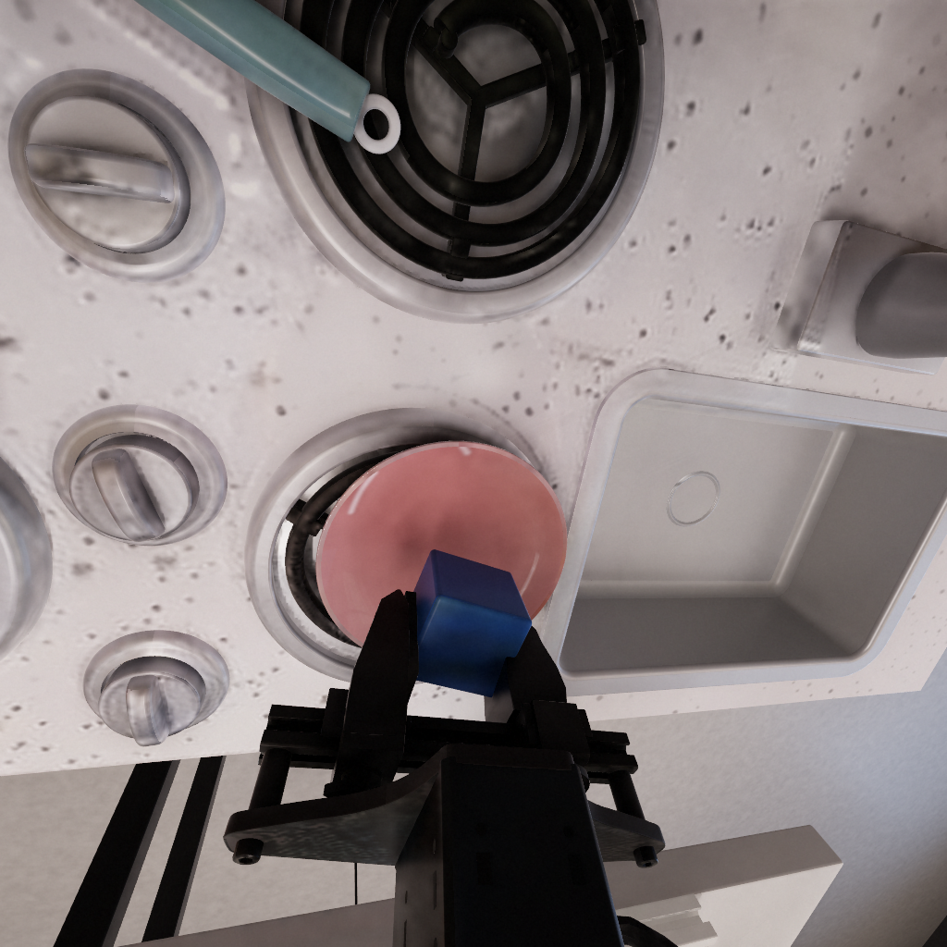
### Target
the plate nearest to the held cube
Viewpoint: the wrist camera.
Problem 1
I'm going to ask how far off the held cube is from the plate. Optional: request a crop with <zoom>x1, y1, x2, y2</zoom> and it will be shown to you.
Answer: <zoom>180, 300, 630, 750</zoom>
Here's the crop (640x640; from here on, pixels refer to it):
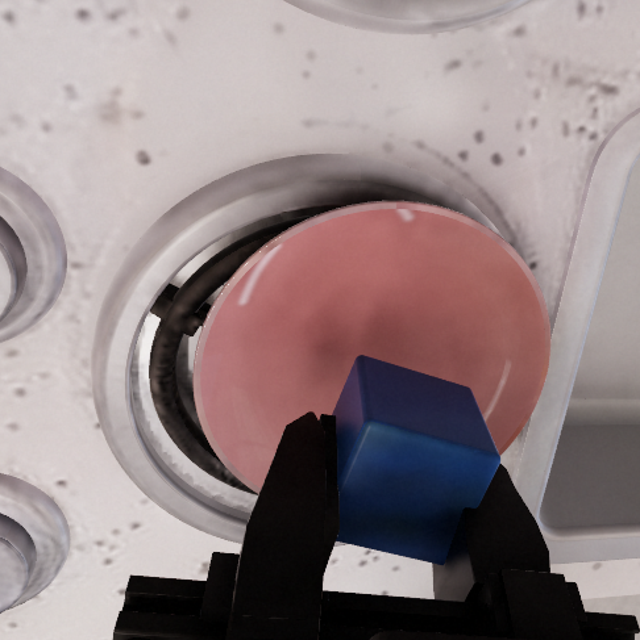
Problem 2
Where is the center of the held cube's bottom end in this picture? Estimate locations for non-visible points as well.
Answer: (393, 419)
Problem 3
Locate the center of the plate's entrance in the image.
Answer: (383, 374)
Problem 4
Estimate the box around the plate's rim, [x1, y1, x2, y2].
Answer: [202, 211, 542, 511]
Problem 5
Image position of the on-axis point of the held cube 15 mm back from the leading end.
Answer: (401, 456)
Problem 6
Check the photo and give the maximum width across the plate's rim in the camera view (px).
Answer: 347
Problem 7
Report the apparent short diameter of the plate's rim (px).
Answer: 291
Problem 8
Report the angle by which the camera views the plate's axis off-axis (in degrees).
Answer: 34
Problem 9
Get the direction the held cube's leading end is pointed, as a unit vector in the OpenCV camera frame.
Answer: [-0.14, -0.31, 0.94]
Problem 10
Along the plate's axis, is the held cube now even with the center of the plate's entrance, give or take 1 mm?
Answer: no
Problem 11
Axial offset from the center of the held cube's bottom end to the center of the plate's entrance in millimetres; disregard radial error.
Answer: 19 mm
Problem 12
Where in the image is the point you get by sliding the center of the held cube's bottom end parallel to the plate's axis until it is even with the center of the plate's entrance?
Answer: (379, 378)
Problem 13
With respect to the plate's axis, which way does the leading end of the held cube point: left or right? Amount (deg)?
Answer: 4° right
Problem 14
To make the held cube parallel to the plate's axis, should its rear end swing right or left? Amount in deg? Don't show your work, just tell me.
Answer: 4° right
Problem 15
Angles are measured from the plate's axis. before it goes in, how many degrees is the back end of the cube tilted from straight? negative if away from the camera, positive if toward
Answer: +5°
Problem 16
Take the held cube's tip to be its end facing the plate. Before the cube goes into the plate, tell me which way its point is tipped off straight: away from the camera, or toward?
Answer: Away
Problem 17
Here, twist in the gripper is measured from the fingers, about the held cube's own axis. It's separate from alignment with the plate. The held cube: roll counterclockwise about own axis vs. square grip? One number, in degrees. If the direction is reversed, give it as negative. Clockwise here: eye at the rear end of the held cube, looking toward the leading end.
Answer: -8
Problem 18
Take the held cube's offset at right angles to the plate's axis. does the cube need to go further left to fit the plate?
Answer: no
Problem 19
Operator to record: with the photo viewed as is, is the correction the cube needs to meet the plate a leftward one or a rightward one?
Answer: Rightward
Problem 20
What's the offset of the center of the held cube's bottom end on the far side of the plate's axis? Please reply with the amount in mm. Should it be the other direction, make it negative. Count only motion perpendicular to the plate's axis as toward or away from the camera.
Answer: 1
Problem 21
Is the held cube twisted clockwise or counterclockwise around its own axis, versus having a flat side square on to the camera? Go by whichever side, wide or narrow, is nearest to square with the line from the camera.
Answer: clockwise
